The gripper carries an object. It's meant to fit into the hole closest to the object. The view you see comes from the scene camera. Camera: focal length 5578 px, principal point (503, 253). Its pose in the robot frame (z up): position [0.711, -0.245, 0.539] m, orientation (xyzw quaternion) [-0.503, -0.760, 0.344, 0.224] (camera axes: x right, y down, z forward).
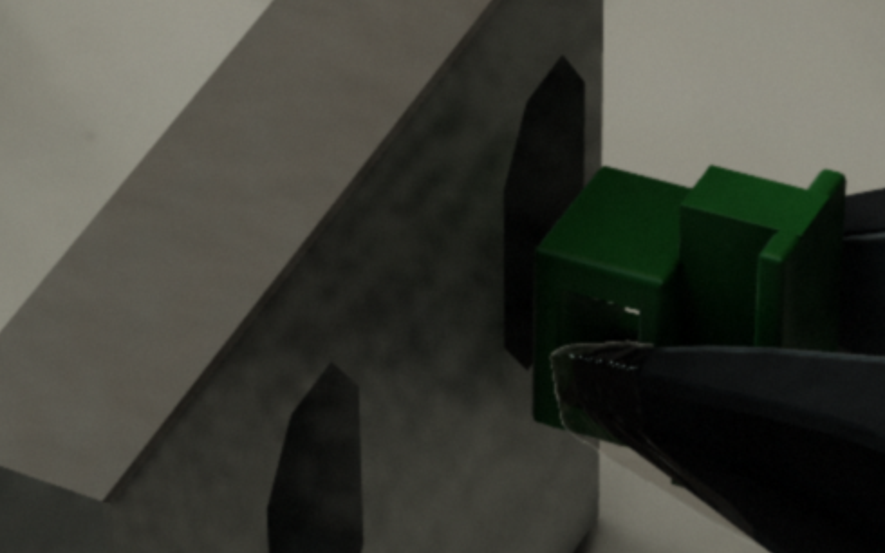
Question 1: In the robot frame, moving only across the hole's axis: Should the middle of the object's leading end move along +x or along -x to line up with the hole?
-x
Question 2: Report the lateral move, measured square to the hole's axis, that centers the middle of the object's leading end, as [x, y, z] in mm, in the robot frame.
[-3.1, 0.2, 9.1]
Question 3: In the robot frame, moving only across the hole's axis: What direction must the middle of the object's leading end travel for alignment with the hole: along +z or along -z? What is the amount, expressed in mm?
9.1 mm +z
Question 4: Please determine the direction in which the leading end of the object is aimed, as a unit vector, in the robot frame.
[-0.02, -1.00, -0.04]
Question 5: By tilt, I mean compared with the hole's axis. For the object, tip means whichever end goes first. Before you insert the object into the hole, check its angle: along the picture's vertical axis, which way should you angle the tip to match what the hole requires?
Up
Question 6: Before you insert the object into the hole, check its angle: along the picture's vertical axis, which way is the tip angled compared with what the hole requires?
Down
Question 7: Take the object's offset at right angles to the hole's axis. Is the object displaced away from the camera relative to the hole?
Yes
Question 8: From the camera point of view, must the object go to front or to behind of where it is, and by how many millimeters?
To front, 4.1 mm
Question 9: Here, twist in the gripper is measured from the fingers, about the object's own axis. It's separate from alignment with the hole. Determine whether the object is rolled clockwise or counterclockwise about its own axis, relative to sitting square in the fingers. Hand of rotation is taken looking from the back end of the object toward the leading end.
clockwise
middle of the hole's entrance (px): (544, 215)
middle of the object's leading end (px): (564, 292)
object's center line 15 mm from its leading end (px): (671, 321)
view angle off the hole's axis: 71°
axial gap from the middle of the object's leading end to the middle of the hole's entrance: 4.3 mm
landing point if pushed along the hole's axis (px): (534, 282)
